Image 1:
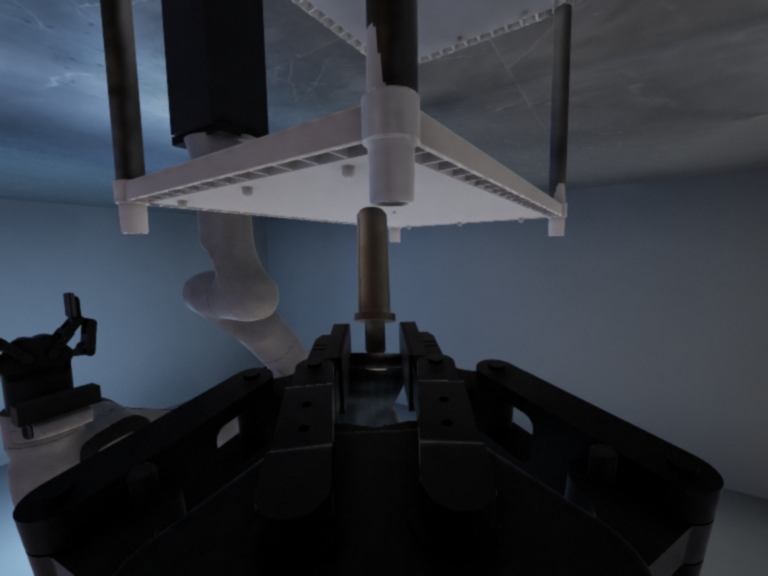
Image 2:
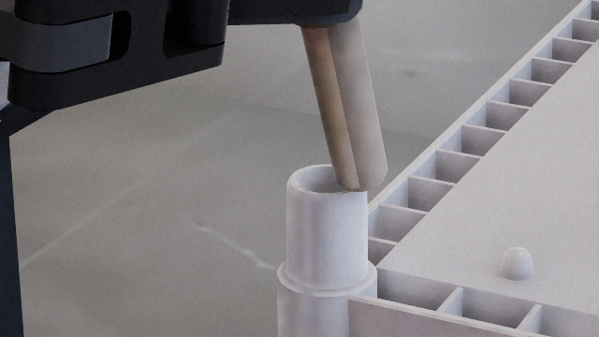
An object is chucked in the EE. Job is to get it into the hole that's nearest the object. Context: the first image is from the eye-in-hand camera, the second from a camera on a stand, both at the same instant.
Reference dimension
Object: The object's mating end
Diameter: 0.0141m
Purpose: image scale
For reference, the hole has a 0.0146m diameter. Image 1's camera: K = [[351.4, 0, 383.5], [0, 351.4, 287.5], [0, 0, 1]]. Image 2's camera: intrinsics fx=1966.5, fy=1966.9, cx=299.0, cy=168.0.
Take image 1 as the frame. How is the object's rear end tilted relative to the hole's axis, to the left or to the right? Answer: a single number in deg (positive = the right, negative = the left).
-1
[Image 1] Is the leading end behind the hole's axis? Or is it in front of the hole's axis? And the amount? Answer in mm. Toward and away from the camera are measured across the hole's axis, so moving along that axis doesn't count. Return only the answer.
4.7 mm behind
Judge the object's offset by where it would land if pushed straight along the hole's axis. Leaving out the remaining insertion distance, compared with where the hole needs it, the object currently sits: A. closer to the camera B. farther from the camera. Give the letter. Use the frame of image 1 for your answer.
B
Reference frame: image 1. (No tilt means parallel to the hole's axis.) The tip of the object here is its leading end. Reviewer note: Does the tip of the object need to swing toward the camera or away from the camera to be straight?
The tip needs to swing 13° toward the camera.
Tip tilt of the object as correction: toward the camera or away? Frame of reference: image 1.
As correction, the tip should be tilted 13° toward the camera.
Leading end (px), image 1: [371, 210]
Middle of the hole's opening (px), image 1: [391, 204]
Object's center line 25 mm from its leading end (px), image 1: [371, 263]
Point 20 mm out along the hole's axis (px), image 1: [392, 248]
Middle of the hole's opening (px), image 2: [326, 179]
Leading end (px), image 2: [361, 181]
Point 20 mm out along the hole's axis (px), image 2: [326, 106]
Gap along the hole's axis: 2.1 mm
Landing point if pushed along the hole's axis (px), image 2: [361, 189]
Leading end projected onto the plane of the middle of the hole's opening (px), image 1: [371, 205]
